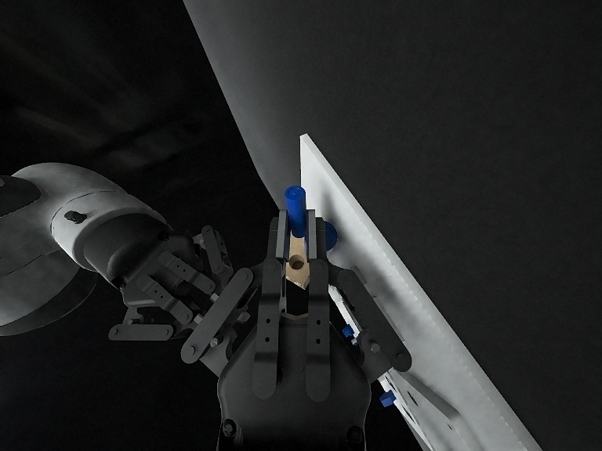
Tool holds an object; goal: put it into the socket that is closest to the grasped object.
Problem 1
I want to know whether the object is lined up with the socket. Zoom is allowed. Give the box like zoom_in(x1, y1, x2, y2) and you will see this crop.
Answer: zoom_in(250, 160, 360, 270)
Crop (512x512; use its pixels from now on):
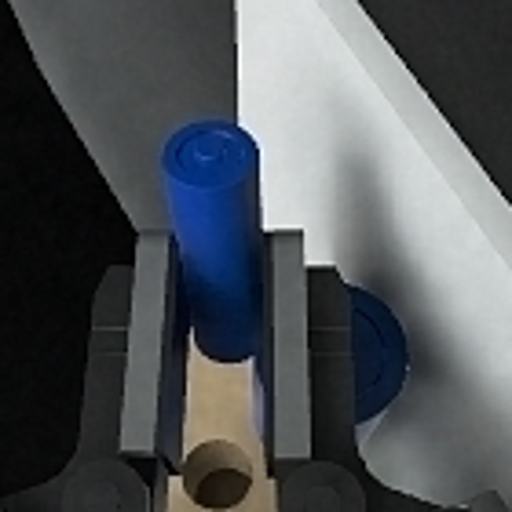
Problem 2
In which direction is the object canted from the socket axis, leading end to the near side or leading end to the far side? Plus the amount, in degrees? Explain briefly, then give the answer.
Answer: If it were straight, the object would be seen about 24° from end-on
It's seen about 32° from end-on
Its rear end leans 32 - 24 = 8° to the far side, so its leading end points to the near side
Answer: 8 degrees to the near side
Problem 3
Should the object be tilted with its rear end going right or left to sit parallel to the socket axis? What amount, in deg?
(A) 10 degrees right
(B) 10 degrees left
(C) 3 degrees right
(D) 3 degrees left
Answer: D
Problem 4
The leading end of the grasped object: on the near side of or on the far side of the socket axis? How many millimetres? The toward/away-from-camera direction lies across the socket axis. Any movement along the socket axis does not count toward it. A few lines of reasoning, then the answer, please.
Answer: Leading end at [229, 335], socket at [217, 474]
Gap along the axis ≈ 76.2 mm
Pushed straight in, it lands at [252, 445]
Its miss has a component of 18.7 px to the far side
Scale that way ≈ 3.52 px/mm
Offset = 18.7 / 3.52 = 5.3 mm
Answer: 5.3 mm to the far side
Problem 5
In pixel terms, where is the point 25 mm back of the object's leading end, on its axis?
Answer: [221, 256]
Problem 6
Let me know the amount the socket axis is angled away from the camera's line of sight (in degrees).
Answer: 15
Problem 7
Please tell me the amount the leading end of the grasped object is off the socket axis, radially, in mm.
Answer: 12.6
